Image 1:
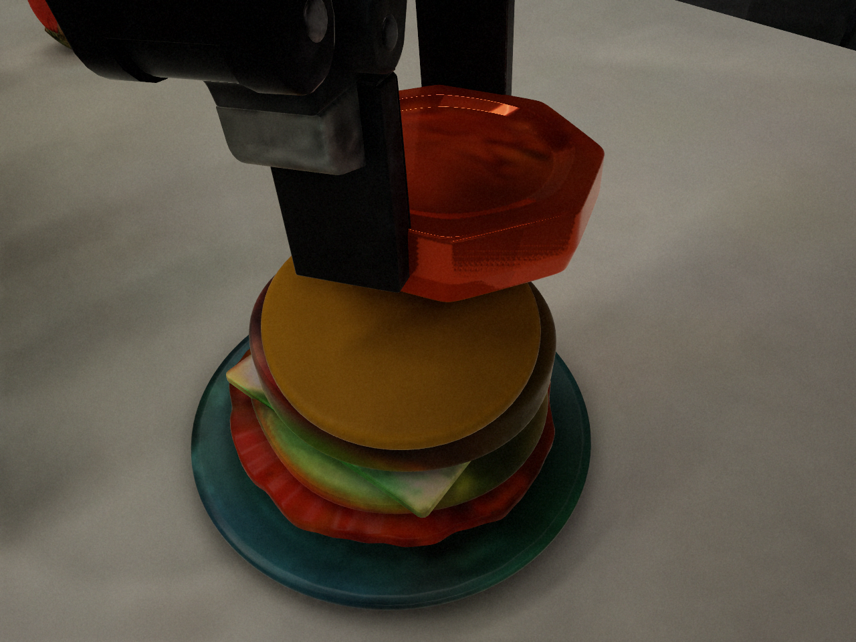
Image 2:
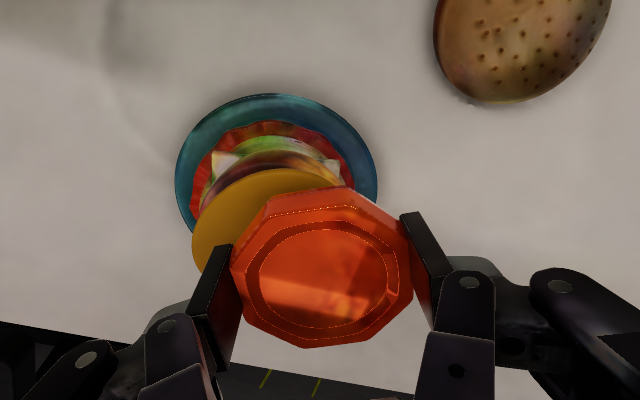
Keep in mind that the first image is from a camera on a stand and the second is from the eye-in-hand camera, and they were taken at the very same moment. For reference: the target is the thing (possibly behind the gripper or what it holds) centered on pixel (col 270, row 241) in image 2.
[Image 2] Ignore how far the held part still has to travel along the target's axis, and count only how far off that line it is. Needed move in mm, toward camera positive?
-2.1 mm

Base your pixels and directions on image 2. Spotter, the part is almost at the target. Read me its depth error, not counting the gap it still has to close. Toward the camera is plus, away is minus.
+2.1 mm

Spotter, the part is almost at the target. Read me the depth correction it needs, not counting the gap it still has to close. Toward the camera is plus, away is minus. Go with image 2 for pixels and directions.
-2.1 mm

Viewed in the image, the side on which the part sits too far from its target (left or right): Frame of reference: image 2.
Right
